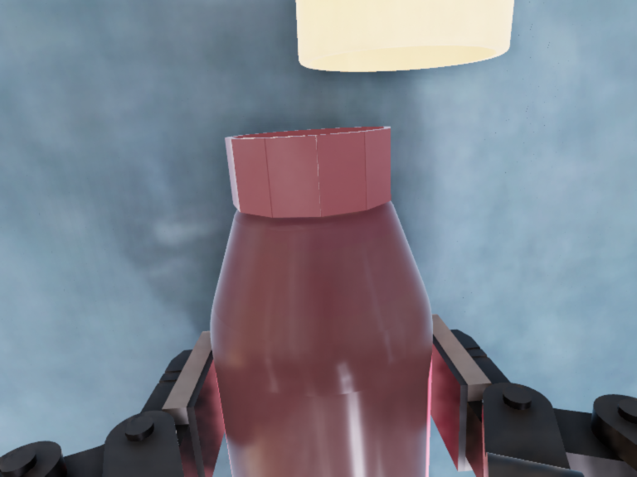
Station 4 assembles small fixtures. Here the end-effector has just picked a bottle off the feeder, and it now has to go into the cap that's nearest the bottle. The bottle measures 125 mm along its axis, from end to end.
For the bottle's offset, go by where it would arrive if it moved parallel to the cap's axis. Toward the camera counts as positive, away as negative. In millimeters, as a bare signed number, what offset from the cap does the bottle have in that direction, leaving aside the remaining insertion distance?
2.2
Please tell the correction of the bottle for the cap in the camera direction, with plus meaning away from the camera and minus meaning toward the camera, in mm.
+2.2 mm
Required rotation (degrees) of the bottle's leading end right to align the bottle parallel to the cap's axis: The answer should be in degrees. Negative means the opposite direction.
1.4
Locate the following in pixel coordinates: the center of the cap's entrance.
(398, 60)
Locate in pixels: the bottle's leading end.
(308, 131)
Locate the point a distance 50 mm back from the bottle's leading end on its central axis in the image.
(321, 328)
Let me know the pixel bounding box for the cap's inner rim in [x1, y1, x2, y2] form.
[310, 45, 497, 71]
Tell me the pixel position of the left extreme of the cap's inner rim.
(309, 65)
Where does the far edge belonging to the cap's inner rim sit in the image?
(390, 70)
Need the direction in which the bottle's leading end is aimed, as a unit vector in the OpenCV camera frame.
[-0.06, -0.95, -0.30]
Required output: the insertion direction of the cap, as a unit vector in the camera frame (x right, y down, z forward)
[-0.04, -0.95, -0.30]
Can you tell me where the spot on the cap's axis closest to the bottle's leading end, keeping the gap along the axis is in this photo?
(397, 128)
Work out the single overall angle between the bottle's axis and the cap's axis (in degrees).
1.4°
